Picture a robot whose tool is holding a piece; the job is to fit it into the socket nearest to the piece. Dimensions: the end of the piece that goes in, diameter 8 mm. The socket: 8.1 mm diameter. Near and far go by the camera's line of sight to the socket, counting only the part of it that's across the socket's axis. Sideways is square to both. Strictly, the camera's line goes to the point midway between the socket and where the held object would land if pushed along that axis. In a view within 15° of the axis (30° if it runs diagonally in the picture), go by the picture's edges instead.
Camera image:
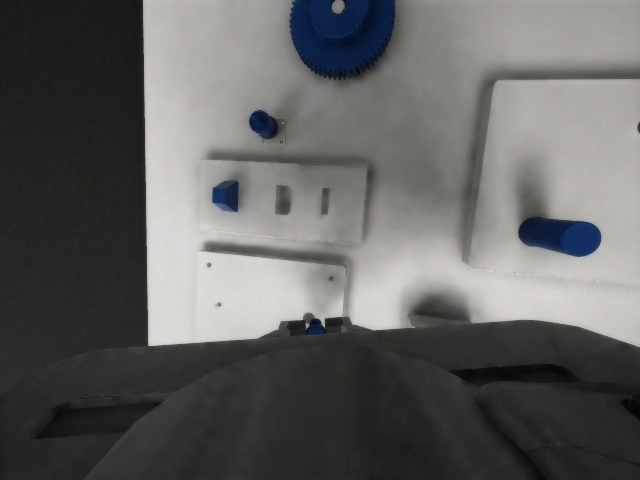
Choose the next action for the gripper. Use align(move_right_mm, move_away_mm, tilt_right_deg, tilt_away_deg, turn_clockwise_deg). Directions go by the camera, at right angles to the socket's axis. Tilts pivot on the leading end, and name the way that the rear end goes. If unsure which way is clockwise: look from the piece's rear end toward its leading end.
align(-5.9, 3.2, -7, 12, 0)
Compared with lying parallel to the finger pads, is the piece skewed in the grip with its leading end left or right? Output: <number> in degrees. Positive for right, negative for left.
0
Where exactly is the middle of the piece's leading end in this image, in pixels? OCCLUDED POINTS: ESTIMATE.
(315, 324)
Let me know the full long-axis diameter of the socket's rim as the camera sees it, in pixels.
12
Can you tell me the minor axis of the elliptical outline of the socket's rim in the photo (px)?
11
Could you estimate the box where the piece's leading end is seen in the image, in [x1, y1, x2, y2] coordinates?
[309, 317, 321, 330]
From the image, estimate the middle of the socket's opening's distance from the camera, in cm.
20.5 cm
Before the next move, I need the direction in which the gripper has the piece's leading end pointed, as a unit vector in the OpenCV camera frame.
[-0.03, 0.01, 1.00]
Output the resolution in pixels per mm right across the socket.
1.4
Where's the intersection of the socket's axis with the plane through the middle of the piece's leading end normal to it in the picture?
(305, 323)
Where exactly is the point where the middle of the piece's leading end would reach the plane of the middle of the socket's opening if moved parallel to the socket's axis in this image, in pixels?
(318, 318)
